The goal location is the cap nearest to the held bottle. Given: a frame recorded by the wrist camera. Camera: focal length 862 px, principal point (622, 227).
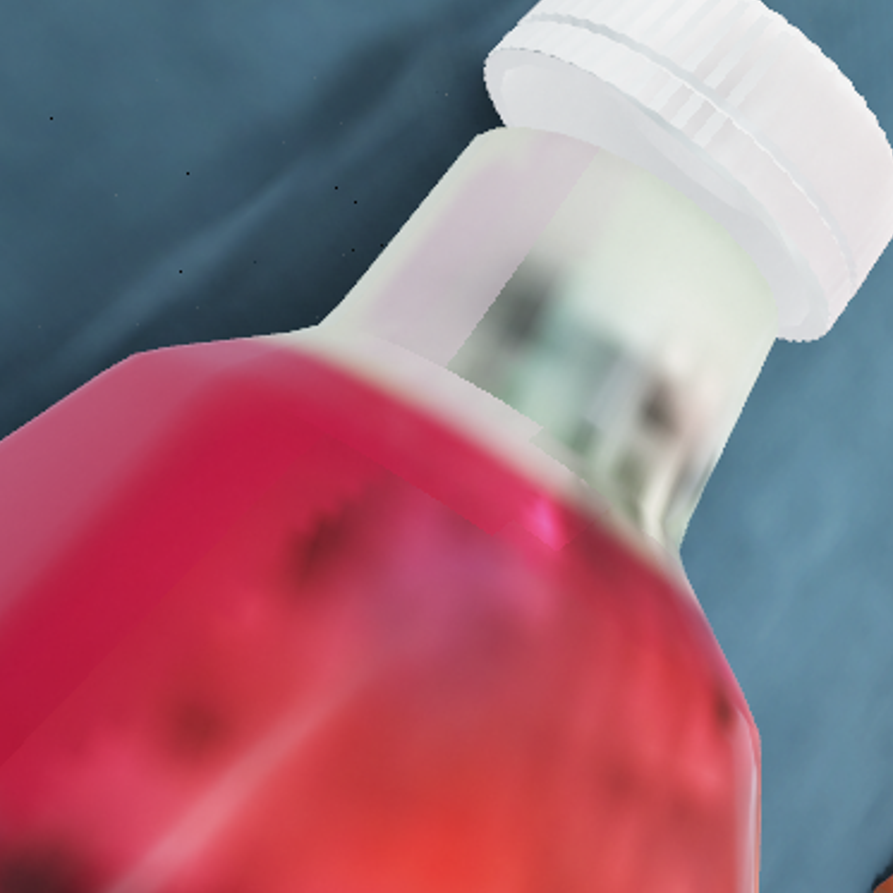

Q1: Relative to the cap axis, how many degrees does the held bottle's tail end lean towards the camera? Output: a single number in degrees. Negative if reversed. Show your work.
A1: If it were straight, the held bottle would be seen about 77° from end-on
It's seen about 67° from end-on
Its tail end leans 77 - 67 = 10° nearer to the camera, so its leading end points further from the camera
Final answer: 10

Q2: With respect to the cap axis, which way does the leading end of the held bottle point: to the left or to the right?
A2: Left
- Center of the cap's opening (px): (648, 204)
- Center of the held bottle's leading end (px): (617, 250)
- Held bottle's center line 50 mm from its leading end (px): (259, 810)
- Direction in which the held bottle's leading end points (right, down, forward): [0.49, -0.77, 0.41]
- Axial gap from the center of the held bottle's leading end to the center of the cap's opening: 4.7 mm
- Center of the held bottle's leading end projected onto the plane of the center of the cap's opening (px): (648, 212)
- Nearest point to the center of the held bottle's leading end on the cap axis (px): (616, 242)
